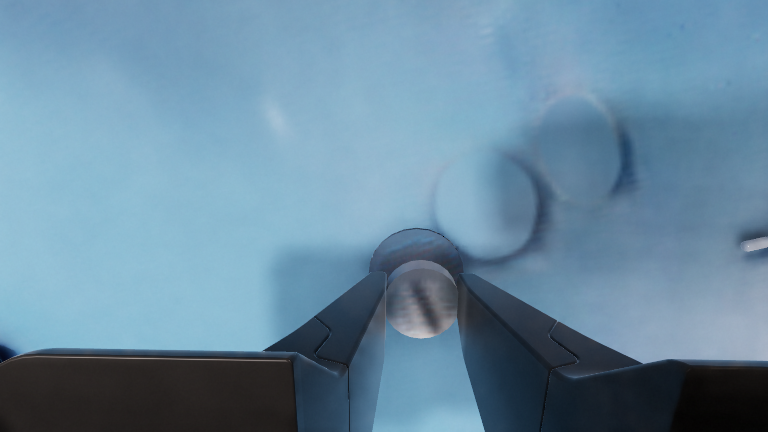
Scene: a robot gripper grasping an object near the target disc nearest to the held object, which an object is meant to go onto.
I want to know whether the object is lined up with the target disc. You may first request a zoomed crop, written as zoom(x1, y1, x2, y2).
zoom(300, 180, 470, 350)
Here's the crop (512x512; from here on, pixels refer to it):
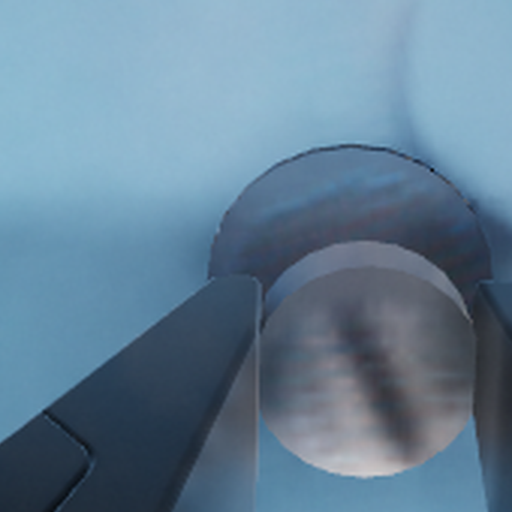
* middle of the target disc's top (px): (349, 284)
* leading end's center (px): (362, 344)
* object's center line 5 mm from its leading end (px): (366, 369)
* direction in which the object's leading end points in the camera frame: [0.01, -0.26, 0.97]
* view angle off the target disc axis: 24 deg
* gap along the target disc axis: 17.4 mm
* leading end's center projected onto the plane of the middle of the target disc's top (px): (350, 268)

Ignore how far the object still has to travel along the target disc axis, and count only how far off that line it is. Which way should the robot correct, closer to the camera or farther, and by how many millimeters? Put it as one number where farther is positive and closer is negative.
+1.8 mm

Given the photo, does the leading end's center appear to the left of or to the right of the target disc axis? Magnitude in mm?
0.3 mm right
